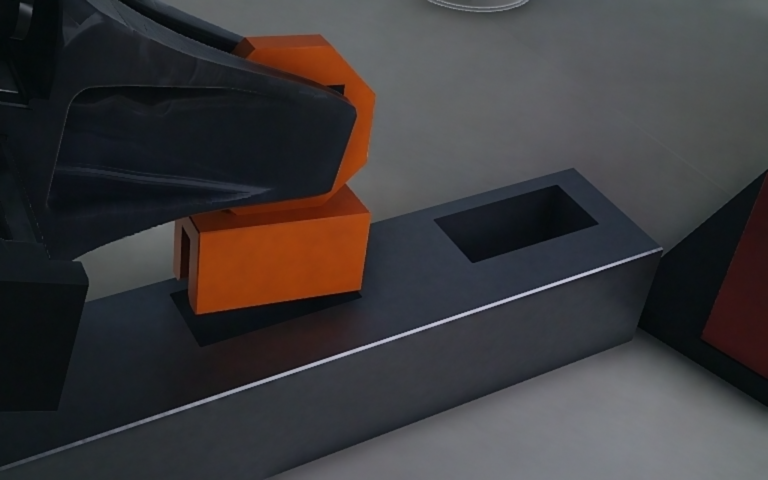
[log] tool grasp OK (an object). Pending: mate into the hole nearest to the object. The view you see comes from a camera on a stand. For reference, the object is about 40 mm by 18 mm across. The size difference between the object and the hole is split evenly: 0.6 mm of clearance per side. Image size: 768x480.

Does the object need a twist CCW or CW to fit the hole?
It needs a 5° twist CCW.
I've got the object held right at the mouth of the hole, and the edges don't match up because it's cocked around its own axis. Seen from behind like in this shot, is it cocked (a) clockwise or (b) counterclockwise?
a
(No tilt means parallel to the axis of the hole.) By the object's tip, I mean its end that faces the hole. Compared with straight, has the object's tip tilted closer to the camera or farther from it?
Closer to the camera.
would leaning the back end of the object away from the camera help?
no
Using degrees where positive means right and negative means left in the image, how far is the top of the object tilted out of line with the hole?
2°
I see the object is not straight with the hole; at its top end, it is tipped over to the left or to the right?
It is tipped to the right.
